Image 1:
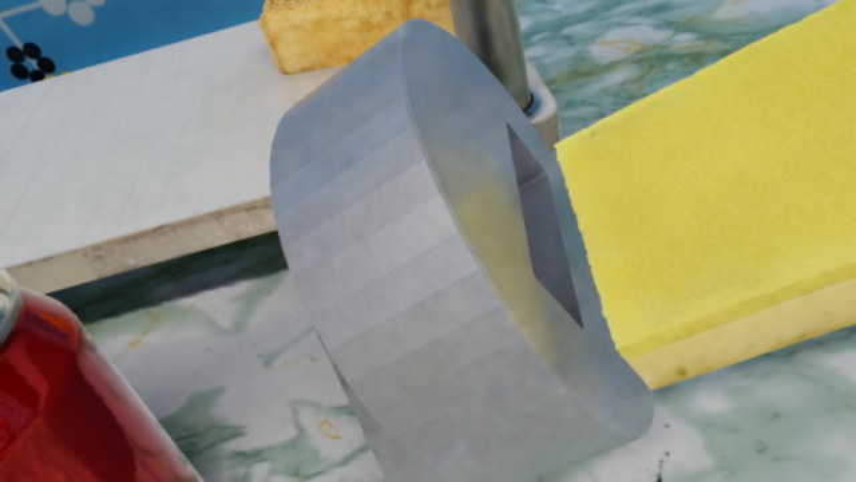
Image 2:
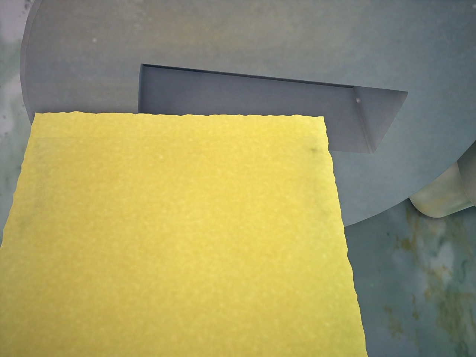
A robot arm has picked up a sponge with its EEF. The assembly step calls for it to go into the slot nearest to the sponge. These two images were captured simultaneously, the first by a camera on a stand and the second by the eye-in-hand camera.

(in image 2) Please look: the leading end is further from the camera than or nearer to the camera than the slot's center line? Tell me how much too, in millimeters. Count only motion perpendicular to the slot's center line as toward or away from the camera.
Nearer, 3 mm

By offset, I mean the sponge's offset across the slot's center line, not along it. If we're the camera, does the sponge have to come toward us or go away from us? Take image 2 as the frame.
away from us

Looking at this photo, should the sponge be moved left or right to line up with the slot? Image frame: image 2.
It should be moved right.

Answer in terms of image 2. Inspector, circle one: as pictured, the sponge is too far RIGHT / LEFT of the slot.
Left

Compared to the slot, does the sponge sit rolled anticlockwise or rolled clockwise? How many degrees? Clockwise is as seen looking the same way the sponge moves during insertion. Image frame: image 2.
Anticlockwise, 7 degrees

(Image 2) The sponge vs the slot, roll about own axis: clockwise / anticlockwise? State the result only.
Anticlockwise

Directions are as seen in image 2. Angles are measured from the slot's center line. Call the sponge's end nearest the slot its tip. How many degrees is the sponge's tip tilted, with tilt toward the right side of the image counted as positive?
2°

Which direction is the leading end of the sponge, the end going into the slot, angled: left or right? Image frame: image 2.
right
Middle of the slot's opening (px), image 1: (541, 215)
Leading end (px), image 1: (594, 257)
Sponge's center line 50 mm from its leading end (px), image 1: (804, 170)
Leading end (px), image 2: (183, 140)
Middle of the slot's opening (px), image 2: (270, 113)
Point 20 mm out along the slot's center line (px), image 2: (278, 169)
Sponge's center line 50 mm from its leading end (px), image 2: (178, 339)
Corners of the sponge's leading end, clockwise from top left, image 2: (35, 109), (324, 114), (308, 167), (54, 165)
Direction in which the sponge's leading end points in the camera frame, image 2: [-0.04, -0.82, 0.57]
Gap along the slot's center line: 11 mm
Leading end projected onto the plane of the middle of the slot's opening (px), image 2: (183, 111)
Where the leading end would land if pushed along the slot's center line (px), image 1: (557, 276)

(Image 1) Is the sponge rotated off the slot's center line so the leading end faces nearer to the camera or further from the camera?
Nearer

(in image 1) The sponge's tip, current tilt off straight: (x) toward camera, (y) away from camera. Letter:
x
